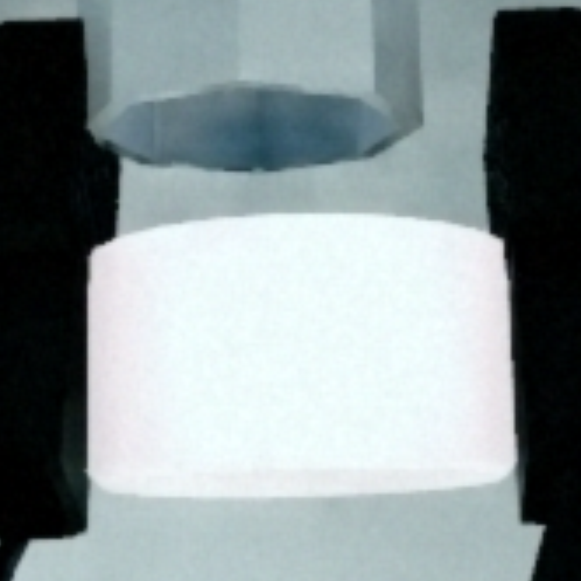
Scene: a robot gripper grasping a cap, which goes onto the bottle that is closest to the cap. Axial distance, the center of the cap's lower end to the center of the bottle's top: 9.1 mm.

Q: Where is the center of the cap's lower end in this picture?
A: x=299, y=259

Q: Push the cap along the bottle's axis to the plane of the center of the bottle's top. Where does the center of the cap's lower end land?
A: x=296, y=137

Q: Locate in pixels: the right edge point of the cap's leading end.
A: x=507, y=255

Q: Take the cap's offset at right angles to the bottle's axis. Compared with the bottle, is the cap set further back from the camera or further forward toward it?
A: Further back

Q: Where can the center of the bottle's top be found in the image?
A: x=251, y=131

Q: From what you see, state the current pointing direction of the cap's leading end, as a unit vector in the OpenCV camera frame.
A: [-0.03, -0.98, 0.21]

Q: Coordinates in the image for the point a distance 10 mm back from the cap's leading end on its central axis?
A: x=302, y=398

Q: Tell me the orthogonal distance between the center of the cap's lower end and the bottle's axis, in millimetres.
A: 3.8 mm
